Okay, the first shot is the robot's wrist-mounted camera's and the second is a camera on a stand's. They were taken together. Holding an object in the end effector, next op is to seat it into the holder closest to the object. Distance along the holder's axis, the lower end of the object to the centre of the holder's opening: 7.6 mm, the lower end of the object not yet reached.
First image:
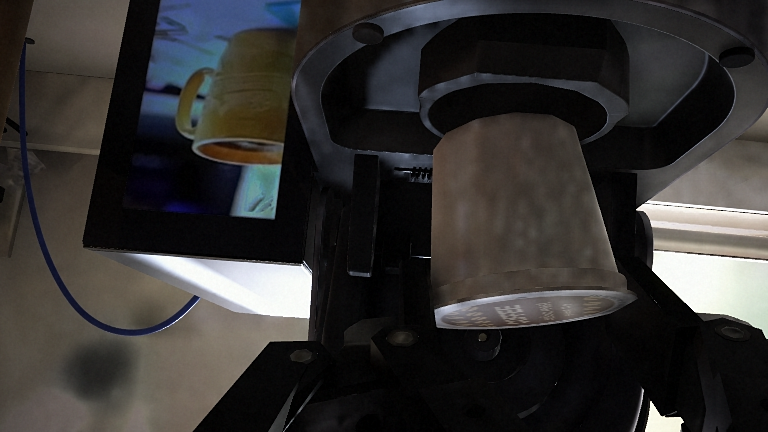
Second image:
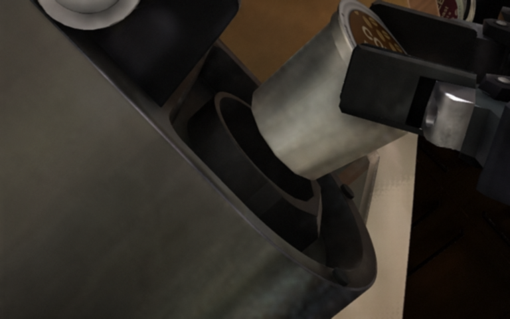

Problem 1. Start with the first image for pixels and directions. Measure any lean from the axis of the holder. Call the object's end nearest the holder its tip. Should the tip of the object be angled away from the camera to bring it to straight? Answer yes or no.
no

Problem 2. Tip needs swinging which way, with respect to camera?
Toward the camera.

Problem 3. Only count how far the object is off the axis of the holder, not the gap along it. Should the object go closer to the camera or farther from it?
Farther

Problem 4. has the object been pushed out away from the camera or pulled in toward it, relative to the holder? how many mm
pulled in toward the camera, 1.8 mm

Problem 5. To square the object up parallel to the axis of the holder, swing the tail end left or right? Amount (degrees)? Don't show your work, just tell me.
Left, 9°

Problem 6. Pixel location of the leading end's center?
[504, 143]

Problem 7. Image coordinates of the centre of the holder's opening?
[515, 118]

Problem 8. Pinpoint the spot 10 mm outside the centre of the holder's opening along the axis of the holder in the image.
[514, 154]

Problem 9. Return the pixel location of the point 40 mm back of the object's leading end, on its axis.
[524, 295]

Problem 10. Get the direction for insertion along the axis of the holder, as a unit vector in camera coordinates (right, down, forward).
[0.08, -0.97, 0.24]

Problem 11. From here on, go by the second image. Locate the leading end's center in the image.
[286, 135]

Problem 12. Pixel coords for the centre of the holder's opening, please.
[266, 149]

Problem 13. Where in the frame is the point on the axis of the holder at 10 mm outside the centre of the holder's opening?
[288, 130]

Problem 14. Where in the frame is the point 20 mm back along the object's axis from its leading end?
[331, 103]

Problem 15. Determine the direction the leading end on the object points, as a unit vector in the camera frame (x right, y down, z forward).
[-0.74, 0.52, 0.42]

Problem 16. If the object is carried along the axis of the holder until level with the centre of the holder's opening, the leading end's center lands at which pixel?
[270, 149]

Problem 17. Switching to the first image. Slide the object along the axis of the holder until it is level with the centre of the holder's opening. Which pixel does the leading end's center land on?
[504, 116]
